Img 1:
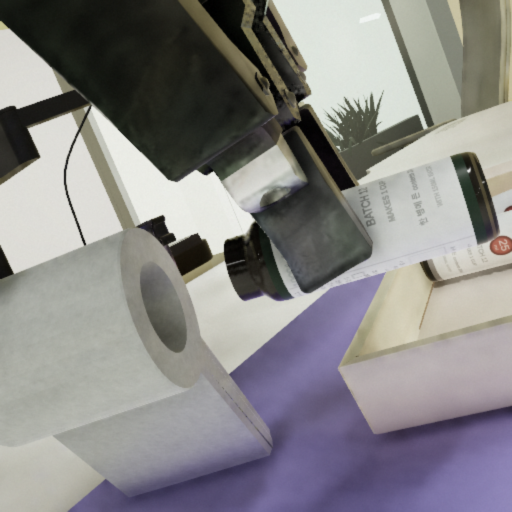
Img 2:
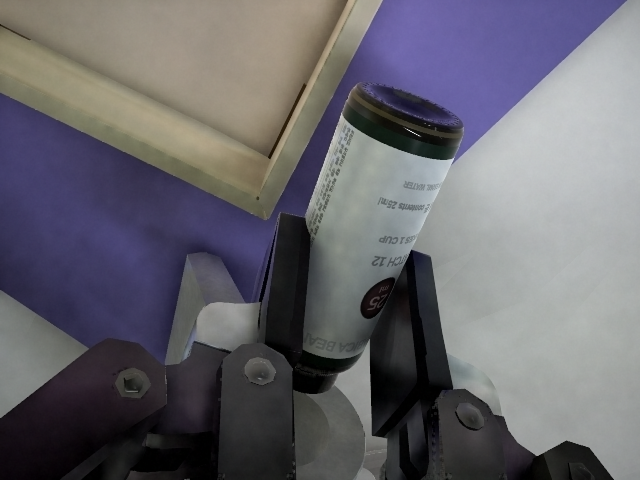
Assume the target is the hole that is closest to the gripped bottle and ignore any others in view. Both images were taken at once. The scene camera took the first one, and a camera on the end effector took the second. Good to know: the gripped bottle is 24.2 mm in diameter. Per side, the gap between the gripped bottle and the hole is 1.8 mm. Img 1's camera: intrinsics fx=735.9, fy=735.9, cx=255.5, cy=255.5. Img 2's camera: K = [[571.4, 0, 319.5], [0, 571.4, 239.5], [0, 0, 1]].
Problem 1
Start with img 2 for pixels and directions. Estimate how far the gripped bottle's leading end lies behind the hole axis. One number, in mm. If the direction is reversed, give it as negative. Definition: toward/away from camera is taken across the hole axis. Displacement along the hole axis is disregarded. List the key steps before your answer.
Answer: Img 2: leading end at (302, 366), hole at (281, 422)
Img 1: leading end at (236, 269), hole at (164, 306)
Let g be the gap along the axis, d the offset away from img 2's camera, and s the offset to the right in img 2
s ≈ -0.1 mm
In img 2 it looks 14.2 mm out along the axis: 0.67 g + 0.74 d = 14.2
In img 1 it looks 22.4 mm out along the axis: 0.93 g + 0.02 d - 0.36 s = 22.4
Solving: g = 24.1 mm, d = -2.6 mm
=> -2.6
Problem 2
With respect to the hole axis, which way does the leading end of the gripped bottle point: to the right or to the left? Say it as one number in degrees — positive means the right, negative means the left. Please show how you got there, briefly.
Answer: Leading end at (302, 366)
50 mm back along its center line: (374, 192)
If it were straight, that would be at (367, 195)
The difference has a component of 5.5 px to the right
At about 4.79 px/mm, that's 5.5 / 4.79 = 1.1 mm
Its rear end leans asin(1.1 / 50) = 1° that way, so its leading end points to the left
=> -1
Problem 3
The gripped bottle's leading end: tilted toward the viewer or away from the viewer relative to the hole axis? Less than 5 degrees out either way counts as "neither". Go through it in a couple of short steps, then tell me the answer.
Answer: Leading end at (302, 366)
50 mm back along its center line: (374, 192)
If it were straight, that would be at (367, 195)
The difference has a component of 5.4 px away from the viewer
At about 1.94 px/mm, that's 5.4 / 1.94 = 2.8 mm
Its rear end leans asin(2.8 / 50) = 3° that way, so its leading end points toward the viewer
=> neither
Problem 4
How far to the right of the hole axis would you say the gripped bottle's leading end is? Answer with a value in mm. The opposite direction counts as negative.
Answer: -0.1
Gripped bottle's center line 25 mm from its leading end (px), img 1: (321, 244)
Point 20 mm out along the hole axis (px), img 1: (227, 283)
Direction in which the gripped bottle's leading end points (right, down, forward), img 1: [-0.93, 0.28, 0.25]
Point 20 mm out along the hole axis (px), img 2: (301, 371)
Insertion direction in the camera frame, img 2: [-0.28, 0.82, 0.50]
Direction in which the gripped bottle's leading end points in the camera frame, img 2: [-0.32, 0.84, 0.45]
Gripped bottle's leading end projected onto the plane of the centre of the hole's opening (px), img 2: (278, 429)
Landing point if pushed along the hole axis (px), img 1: (161, 297)
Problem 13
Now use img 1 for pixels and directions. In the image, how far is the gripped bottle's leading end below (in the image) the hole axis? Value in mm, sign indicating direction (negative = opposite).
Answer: -2.7
